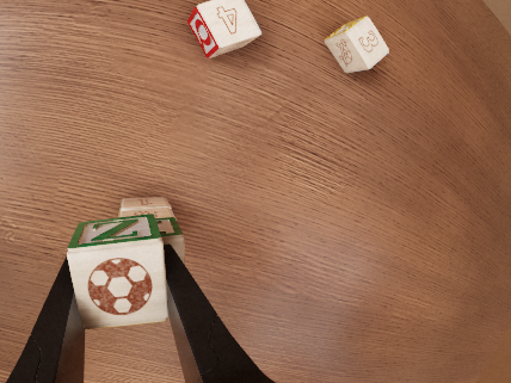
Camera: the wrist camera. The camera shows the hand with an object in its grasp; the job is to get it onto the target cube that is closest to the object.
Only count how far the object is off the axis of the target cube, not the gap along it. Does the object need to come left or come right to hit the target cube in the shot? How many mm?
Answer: Right, 11.3 mm
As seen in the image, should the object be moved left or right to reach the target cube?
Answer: Right
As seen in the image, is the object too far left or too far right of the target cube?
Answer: Too far left
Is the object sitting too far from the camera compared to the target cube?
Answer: No
